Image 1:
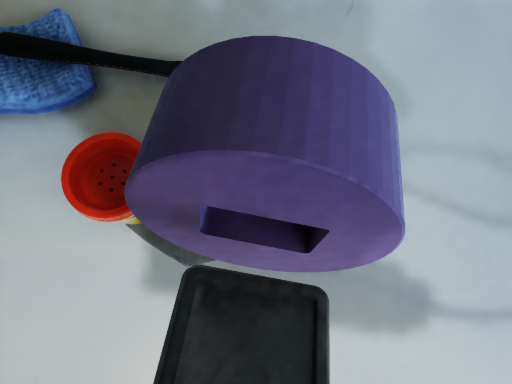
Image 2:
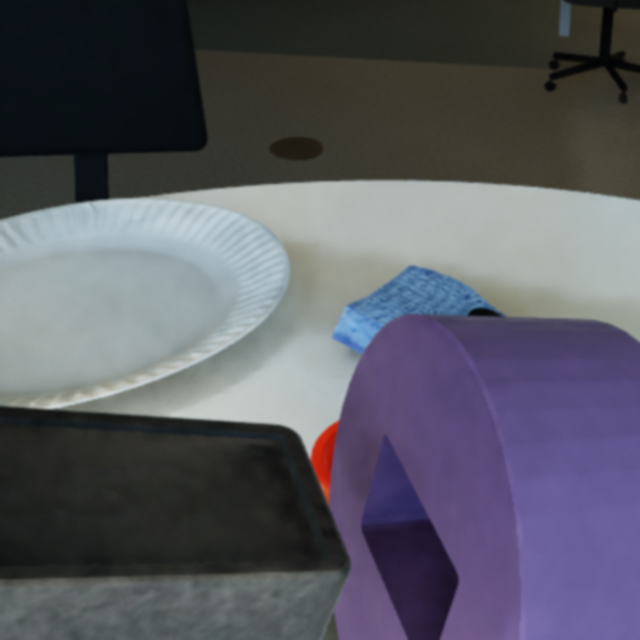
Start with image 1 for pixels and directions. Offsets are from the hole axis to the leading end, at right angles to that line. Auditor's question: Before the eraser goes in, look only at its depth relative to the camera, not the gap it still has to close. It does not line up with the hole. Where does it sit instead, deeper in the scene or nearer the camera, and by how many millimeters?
Nearer the camera, 5.1 mm
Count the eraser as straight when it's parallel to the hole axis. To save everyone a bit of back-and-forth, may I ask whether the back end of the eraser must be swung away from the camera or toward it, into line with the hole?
Away
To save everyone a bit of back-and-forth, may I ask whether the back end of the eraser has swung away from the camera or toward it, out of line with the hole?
Toward
